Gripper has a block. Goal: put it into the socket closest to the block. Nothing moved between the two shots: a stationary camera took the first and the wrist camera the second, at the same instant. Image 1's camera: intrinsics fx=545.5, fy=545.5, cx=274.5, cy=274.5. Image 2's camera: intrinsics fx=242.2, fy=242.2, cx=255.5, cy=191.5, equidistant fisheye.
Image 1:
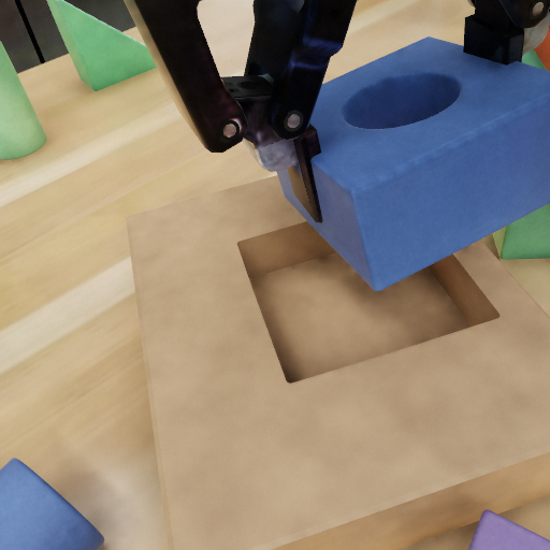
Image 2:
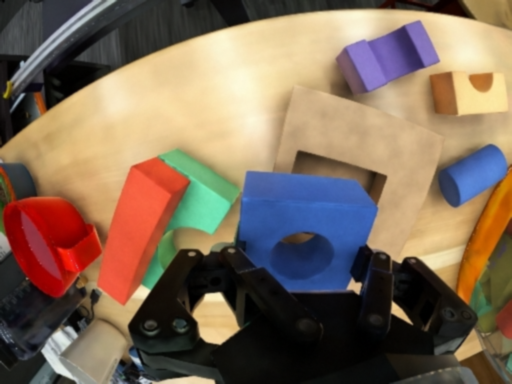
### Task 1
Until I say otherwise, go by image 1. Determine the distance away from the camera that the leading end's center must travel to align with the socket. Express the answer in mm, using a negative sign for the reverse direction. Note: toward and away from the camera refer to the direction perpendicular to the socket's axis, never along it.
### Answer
-19.7

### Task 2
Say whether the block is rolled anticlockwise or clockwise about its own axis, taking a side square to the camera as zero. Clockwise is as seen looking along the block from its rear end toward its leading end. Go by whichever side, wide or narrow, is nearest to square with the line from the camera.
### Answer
Anticlockwise

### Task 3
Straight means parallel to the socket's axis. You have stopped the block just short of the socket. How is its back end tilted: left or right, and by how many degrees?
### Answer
Left, 9°

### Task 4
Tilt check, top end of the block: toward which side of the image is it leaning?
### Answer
Left

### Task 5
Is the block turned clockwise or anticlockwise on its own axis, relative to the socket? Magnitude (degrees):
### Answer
8 deg anticlockwise

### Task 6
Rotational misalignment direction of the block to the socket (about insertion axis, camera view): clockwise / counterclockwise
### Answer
counterclockwise

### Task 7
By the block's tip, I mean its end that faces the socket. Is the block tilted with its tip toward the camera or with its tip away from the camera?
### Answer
It's tilted 3° with its tip toward the camera.

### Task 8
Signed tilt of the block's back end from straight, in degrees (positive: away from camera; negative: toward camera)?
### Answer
+3°

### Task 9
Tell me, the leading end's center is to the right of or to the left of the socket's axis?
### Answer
Right

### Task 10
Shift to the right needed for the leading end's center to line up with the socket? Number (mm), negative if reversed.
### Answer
-21.2
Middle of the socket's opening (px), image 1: (354, 275)
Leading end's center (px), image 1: (412, 194)
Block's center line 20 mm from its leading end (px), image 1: (404, 147)
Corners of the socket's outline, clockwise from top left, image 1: (235, 241), (404, 193), (503, 316), (287, 385)
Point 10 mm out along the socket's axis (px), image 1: (353, 255)
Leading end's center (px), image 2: (295, 223)
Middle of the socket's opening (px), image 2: (330, 208)
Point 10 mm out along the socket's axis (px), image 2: (332, 213)
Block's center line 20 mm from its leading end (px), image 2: (299, 240)
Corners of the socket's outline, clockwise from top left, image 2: (296, 149), (388, 175), (355, 256), (272, 238)
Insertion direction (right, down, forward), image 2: [0.12, -0.32, 0.94]
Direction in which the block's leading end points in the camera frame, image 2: [0.02, -0.45, 0.89]
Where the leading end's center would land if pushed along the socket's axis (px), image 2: (294, 210)
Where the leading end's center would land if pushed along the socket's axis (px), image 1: (410, 240)

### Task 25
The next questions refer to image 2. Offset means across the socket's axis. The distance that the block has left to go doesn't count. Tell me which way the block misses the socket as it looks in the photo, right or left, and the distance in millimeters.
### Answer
Left, 28.4 millimeters

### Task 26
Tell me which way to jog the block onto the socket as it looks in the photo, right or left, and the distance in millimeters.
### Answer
Right, 28.4 millimeters
